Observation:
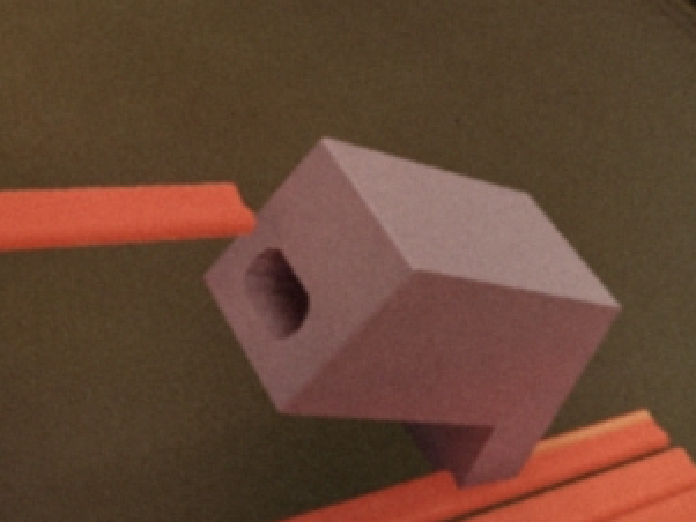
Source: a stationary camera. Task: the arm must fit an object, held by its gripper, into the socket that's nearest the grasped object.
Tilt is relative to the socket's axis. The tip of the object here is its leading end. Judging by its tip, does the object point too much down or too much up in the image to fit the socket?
up
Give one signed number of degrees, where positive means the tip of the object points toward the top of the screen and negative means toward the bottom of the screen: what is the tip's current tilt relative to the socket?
11
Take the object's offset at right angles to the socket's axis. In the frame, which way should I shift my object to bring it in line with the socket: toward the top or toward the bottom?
bottom
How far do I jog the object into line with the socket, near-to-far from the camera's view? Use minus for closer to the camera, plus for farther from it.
+2 mm
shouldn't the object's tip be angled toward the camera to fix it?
no
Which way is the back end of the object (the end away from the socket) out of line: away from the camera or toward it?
Away from the camera
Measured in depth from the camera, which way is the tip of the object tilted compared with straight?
Toward the camera
